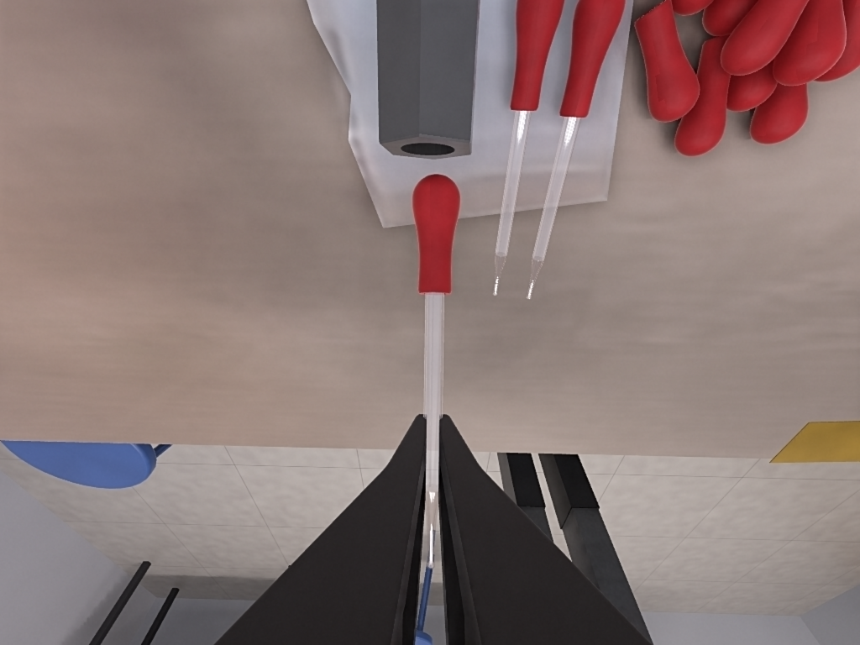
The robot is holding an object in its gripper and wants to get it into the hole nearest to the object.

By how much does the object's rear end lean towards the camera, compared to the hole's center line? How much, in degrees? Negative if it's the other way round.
18
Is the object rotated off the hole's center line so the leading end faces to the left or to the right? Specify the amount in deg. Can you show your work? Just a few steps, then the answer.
Leading end at (436, 176)
50 mm back along its center line: (434, 333)
If it were straight, that would be at (432, 326)
The difference has a component of 1.3 px to the right
At about 2.94 px/mm, that's 1.3 / 2.94 = 0.4 mm
Its rear end leans asin(0.4 / 50) = 0° that way
Final answer: 0°
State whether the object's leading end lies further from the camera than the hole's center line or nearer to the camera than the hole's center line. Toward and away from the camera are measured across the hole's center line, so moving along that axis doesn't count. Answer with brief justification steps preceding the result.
Leading end at (436, 176), hole at (427, 149)
Gap along the axis ≈ 6.5 mm
Pushed straight in, it lands at (437, 154)
Its miss has a component of 4.4 px further from the camera
Scale that way ≈ 0.73 px/mm
Offset = 4.4 / 0.73 = 6.0 mm
Final answer: Further
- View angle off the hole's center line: 78°
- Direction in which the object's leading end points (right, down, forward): [0.02, -1.00, 0.02]
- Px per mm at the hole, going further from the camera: 0.8
